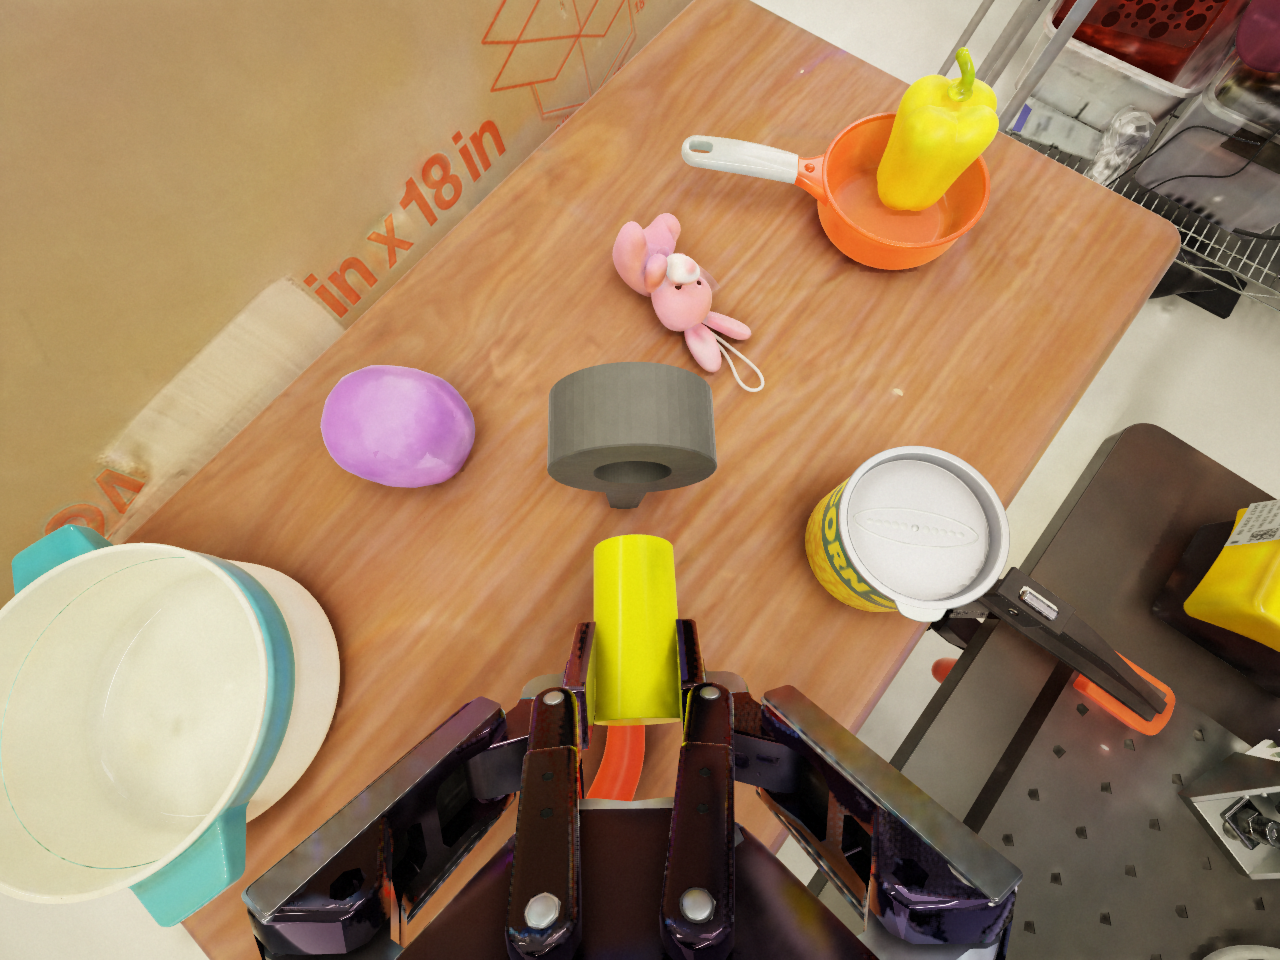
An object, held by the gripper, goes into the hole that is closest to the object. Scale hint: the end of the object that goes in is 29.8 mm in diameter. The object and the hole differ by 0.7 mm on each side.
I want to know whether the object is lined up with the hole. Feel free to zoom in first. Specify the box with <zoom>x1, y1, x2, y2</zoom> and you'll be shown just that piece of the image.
<zoom>400, 430, 790, 820</zoom>
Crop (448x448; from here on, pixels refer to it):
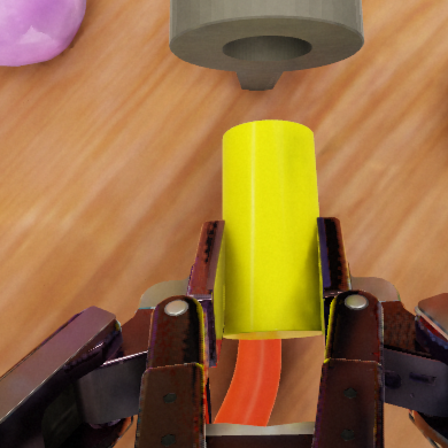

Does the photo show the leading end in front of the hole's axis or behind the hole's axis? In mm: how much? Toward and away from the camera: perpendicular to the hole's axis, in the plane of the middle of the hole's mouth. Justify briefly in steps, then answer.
Leading end at (268, 136), hole at (267, 49)
Gap along the axis ≈ 30.5 mm
Pushed straight in, it lands at (265, 47)
Its miss has a component of 1.6 px toward the viewer
Scale that way ≈ 0.82 px/mm
Offset = 1.6 / 0.82 = 2.0 mm
=> In front, 2.0 mm

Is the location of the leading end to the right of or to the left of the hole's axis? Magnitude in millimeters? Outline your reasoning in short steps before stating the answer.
Leading end at (268, 136), hole at (267, 49)
Gap along the axis ≈ 30.5 mm
Pushed straight in, it lands at (265, 47)
Its miss has a component of 1.2 px to the left
Scale that way ≈ 2.92 px/mm
Offset = 1.2 / 2.92 = 0.4 mm
=> Left, 0.4 mm

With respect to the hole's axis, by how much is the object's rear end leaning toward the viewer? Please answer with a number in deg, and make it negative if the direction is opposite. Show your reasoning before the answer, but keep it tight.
If it were straight, the object would be seen about 82° from end-on
It's seen about 69° from end-on
Its rear end leans 82 - 69 = 13° toward the viewer, so its leading end points away from the viewer
=> 13

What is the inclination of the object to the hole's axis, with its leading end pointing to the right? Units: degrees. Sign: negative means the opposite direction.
-1

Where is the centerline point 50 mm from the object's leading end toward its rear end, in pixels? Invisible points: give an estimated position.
(273, 299)

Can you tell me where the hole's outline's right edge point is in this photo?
(312, 48)

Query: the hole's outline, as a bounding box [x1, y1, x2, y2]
[221, 35, 312, 61]

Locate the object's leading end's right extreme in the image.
(313, 135)
